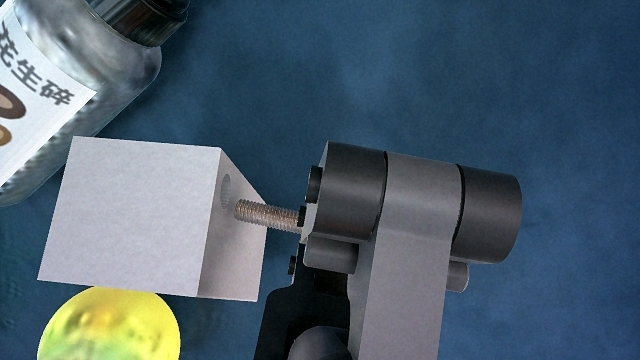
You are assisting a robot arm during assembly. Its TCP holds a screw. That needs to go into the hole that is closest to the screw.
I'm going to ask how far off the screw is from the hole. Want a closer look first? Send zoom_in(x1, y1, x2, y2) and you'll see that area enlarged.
zoom_in(190, 150, 320, 280)
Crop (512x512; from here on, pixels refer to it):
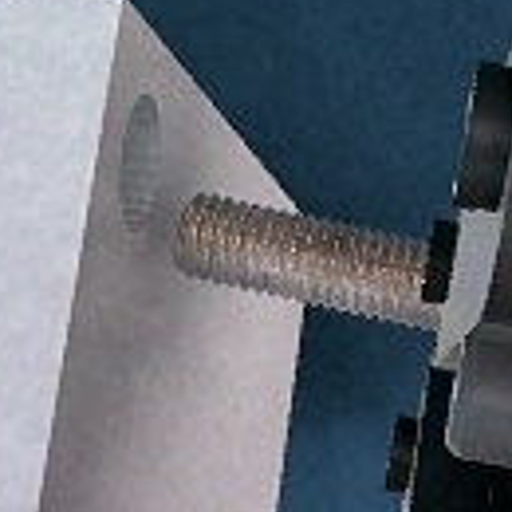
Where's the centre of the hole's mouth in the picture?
(140, 162)
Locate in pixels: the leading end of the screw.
(183, 232)
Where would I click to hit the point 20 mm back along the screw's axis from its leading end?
(403, 280)
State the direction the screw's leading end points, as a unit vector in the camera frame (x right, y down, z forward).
[-0.98, -0.21, 0.02]
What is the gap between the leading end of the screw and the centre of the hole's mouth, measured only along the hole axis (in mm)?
3.0 mm
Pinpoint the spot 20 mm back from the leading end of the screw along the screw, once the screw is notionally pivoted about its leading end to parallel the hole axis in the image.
(406, 252)
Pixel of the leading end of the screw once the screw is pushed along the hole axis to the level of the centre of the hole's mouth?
(150, 229)
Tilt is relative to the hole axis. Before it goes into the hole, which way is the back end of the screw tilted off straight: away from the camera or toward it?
The back end is tilted 4° away from the camera.
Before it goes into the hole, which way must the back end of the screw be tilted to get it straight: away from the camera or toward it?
The back end must be tilted 4° toward the camera.
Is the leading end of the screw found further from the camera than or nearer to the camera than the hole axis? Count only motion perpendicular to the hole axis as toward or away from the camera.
further
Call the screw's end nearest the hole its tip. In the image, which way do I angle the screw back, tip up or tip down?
Tip down
